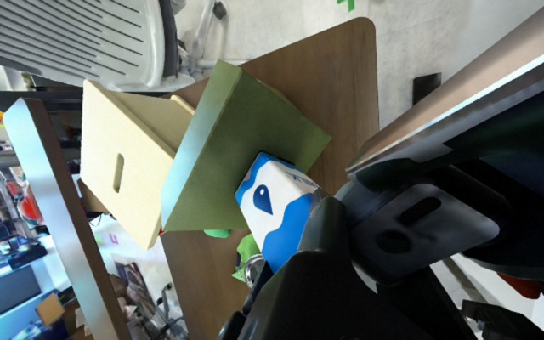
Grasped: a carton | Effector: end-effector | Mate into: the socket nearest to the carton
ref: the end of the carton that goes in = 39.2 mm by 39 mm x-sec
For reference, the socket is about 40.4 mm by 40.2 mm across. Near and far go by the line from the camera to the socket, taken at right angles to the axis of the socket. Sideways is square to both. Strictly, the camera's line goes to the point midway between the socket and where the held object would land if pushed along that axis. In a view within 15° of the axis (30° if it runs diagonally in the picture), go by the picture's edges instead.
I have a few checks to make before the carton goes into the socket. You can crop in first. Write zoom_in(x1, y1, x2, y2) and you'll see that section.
zoom_in(200, 140, 320, 260)
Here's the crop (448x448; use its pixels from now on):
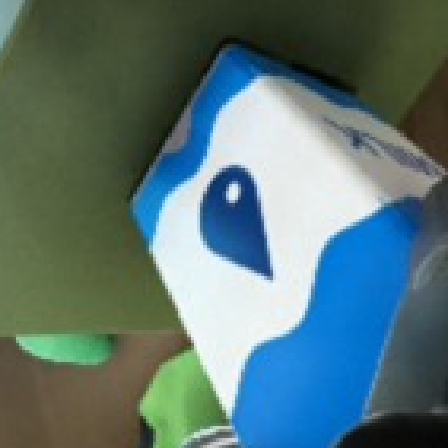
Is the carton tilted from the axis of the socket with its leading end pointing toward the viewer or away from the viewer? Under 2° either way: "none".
Away
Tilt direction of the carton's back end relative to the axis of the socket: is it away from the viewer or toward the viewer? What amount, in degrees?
Toward, 5°
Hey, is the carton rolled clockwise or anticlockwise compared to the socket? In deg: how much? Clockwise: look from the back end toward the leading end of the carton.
Clockwise, 1°
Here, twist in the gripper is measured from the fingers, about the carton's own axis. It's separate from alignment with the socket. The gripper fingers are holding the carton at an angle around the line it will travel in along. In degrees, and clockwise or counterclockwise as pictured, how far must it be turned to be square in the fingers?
2 degrees, clockwise
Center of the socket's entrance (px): (248, 143)
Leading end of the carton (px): (246, 149)
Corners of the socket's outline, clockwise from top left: (225, 33), (361, 88), (266, 225), (121, 205)
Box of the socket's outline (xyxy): [121, 33, 361, 225]
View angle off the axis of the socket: 49°
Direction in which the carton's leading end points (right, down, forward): [-0.46, -0.50, 0.73]
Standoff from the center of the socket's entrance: 2.2 mm
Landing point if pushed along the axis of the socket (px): (241, 143)
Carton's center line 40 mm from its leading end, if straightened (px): (360, 297)
